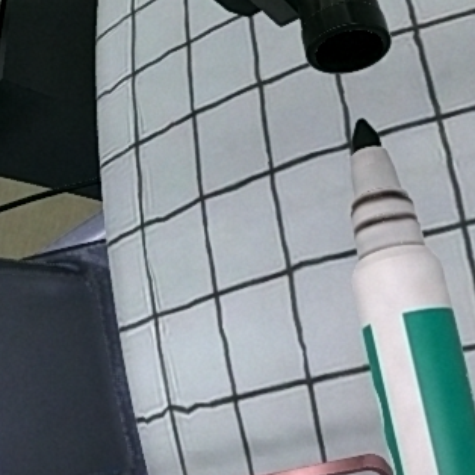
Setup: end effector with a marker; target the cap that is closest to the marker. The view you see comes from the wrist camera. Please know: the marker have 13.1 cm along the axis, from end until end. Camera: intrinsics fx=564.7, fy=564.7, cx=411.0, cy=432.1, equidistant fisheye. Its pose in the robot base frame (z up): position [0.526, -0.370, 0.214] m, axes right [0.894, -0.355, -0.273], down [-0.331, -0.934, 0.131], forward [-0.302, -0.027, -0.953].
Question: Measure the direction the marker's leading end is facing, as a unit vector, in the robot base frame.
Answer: [0.13, 0.99, -0.05]

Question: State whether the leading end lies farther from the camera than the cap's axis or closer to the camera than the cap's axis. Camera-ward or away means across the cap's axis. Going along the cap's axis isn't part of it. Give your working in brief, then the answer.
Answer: Leading end at (360, 120), cap at (349, 51)
Gap along the axis ≈ 11.4 mm
Pushed straight in, it lands at (349, 73)
Its miss has a component of 21.5 px farther from the camera
Scale that way ≈ 2.79 px/mm
Offset = 21.5 / 2.79 = 7.7 mm
Final answer: farther

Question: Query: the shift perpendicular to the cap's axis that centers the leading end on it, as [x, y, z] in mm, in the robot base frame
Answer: [3.0, -0.3, 7.2]

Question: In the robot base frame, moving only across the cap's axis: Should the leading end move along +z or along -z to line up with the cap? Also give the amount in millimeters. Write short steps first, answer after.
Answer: Move right ≈ 1.1 mm, along [0.96, -0.14, -0.25]
Move farther from the camera ≈ -7.7 mm, along [-0.25, 0.02, -0.97]
z: 1.1 × -0.25 + -7.7 × -0.97 = 7.2 mm
Final answer: +z, 7.2 mm

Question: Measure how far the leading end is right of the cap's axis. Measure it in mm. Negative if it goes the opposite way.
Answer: -1.1

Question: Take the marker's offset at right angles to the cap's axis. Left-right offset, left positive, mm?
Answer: 1.1 mm

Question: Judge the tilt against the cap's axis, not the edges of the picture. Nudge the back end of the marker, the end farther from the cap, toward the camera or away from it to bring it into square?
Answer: Away from it

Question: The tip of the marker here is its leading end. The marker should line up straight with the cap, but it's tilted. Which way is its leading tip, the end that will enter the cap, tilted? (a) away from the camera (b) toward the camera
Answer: a

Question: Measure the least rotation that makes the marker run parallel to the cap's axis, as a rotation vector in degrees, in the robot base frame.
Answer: [2, 0, 0]

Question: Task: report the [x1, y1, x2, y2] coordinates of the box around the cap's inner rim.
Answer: [315, 30, 383, 70]

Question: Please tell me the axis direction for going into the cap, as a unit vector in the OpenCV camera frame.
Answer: [-0.23, -0.97, -0.06]

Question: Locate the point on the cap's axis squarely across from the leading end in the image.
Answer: (361, 99)

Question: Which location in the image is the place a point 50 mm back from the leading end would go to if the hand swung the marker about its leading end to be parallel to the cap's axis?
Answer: (421, 372)
